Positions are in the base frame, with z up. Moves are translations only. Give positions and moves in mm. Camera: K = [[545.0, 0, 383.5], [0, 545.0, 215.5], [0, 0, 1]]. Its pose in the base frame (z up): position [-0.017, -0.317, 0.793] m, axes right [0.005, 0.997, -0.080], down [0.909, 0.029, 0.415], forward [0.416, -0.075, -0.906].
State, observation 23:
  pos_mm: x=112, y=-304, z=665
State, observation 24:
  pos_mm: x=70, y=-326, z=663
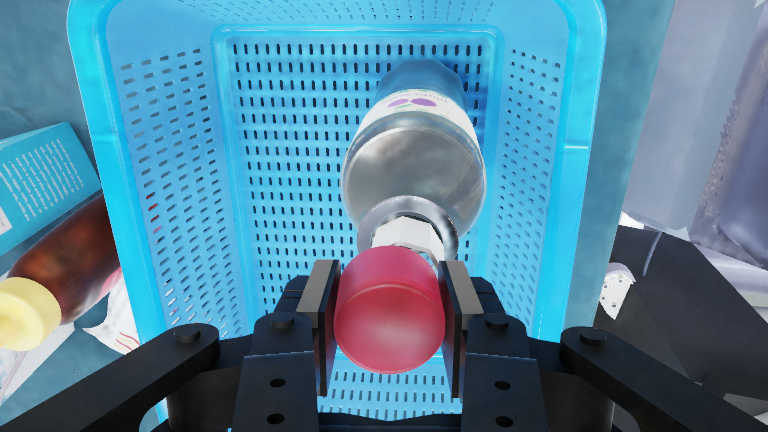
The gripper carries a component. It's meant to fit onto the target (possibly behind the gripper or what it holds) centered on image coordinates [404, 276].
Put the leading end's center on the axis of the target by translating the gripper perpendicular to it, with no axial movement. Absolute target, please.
x=68, y=-322, z=663
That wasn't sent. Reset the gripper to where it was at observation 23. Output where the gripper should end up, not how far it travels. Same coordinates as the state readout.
x=112, y=-304, z=665
